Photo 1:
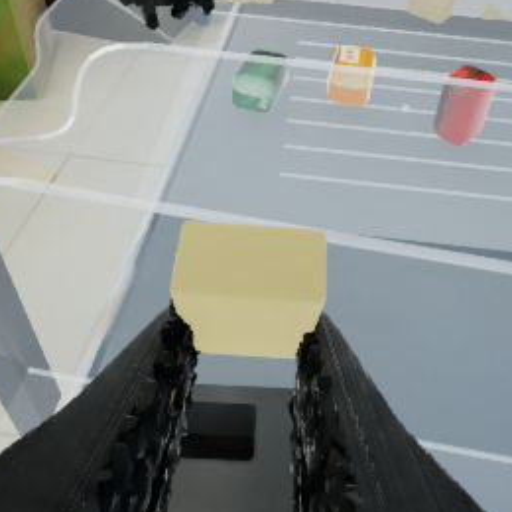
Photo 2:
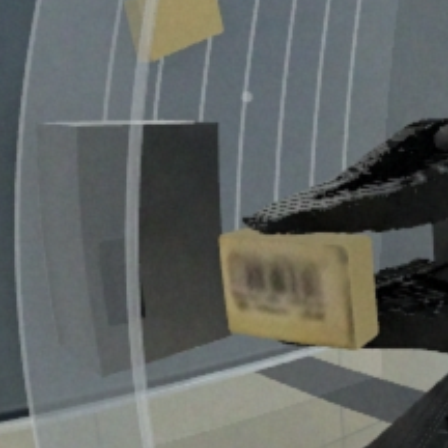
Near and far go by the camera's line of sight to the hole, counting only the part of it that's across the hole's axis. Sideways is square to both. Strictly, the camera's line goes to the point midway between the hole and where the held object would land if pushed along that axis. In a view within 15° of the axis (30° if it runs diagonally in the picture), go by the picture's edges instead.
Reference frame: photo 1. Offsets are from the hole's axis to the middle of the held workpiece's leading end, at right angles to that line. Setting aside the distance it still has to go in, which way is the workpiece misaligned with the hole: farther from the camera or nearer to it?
Nearer

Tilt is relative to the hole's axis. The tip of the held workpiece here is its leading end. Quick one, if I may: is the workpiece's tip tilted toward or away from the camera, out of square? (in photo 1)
Away

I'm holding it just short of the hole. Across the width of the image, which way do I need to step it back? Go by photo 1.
To the left.

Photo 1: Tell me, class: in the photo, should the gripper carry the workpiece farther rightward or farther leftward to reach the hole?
It should carry it farther leftward.
